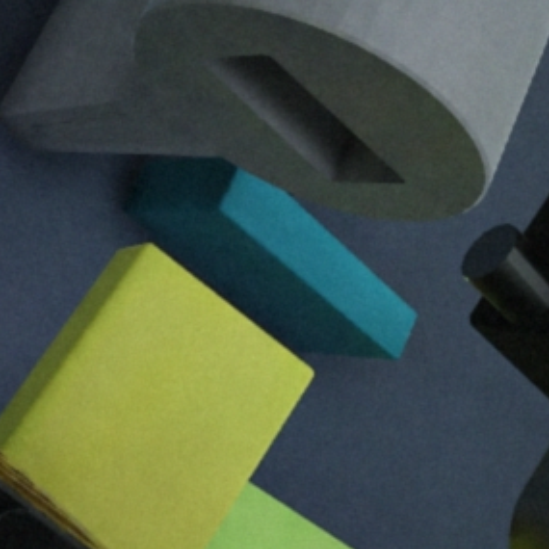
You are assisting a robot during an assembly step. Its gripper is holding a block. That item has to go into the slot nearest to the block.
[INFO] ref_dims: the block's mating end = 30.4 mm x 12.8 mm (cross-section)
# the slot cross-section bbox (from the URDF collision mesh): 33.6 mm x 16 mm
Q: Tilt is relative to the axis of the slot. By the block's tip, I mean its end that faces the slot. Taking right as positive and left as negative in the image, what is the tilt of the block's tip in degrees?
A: 9°
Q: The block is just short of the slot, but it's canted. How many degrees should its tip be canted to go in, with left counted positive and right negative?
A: +9°
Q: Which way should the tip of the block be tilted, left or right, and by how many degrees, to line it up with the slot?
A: Left, 9 degrees
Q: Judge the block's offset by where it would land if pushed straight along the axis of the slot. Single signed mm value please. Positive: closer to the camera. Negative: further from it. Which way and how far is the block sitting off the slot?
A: 2.0
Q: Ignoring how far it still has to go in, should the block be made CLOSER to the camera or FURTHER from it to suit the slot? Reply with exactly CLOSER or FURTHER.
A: FURTHER
